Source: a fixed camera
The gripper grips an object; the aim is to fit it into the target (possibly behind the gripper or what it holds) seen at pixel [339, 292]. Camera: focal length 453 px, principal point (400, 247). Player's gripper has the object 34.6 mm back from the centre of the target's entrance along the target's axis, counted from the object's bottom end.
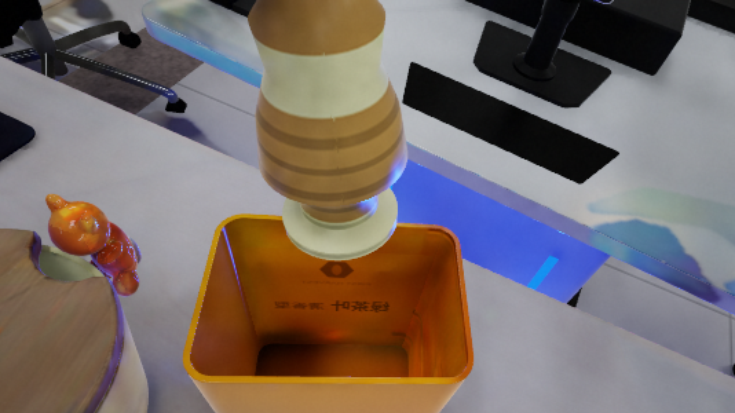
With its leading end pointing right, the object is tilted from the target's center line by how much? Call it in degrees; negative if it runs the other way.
7
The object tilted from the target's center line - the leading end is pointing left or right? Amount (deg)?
7° right
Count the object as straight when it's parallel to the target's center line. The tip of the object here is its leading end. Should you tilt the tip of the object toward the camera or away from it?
away
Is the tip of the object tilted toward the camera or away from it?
toward
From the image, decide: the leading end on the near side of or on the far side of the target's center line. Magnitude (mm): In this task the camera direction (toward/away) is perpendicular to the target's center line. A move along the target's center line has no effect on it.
4 mm to the far side
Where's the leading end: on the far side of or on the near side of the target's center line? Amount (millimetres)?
4 mm to the far side
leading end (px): (341, 215)
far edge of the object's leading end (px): (344, 176)
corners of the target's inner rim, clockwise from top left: (222, 216), (453, 229), (473, 378), (185, 376)
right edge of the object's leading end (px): (397, 214)
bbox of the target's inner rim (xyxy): [185, 216, 473, 378]
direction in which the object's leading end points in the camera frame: [-0.02, 0.62, 0.78]
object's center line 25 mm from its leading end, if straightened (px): (345, 144)
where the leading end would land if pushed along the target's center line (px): (337, 281)
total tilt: 8°
